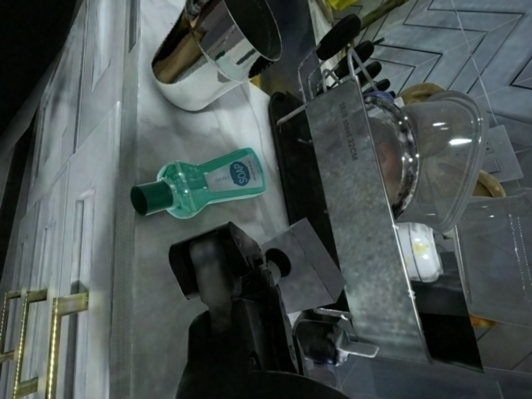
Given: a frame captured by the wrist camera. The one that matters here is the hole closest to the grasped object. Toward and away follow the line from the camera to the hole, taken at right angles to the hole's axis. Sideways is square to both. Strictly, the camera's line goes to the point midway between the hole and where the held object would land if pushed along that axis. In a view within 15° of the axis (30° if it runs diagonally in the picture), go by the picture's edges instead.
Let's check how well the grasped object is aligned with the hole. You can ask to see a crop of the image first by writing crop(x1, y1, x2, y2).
crop(230, 220, 330, 320)
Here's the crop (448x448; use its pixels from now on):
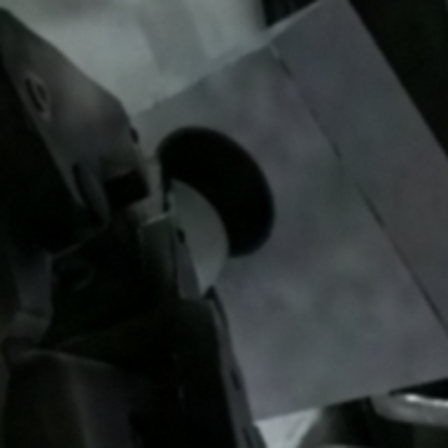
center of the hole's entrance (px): [211, 192]
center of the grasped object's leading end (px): [173, 229]
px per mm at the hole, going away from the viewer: 3.9
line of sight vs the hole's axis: 43 degrees
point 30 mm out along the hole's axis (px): [116, 278]
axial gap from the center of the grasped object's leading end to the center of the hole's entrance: 3.3 mm
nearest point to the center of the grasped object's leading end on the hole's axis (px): [201, 200]
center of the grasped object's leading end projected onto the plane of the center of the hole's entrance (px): [182, 221]
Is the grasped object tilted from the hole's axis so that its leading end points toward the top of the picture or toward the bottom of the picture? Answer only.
up
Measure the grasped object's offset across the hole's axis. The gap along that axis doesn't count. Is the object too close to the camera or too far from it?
Too far
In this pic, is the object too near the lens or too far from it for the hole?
Too far
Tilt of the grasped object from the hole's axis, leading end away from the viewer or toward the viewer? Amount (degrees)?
away, 2 degrees
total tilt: 6 degrees
